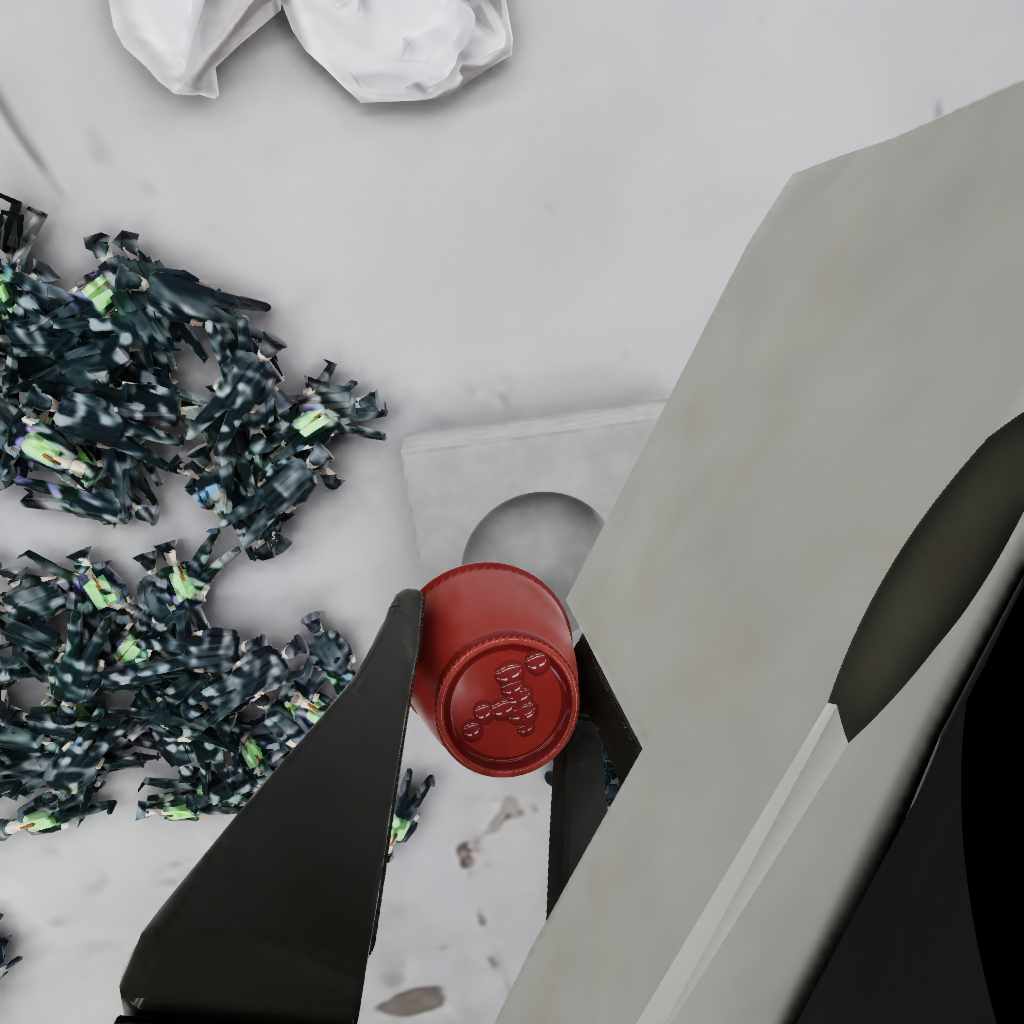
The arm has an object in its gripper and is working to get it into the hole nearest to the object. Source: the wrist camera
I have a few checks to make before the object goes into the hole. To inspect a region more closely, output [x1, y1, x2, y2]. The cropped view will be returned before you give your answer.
[210, 330, 680, 800]
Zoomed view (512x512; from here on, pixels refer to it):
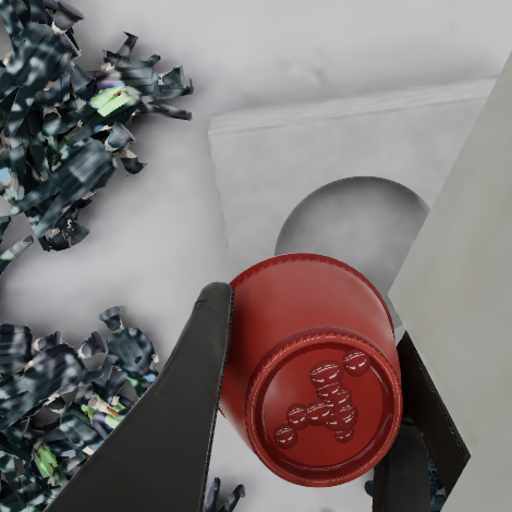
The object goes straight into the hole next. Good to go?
Not yet. Tilt the object's tail end 6° left and 9° away from the camera, pivoting on its leading end. Move the object 1.87 cm right. Then slide it straight in.
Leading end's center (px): [298, 348]
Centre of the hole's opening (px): [360, 260]
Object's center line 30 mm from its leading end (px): [324, 407]
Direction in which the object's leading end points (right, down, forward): [-0.17, -0.10, 0.98]
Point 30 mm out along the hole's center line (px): [384, 311]
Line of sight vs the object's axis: 19°
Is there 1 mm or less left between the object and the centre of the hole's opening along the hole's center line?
No
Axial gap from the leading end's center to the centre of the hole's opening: 3.43 cm
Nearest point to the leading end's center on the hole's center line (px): [388, 320]
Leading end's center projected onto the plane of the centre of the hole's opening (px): [287, 282]
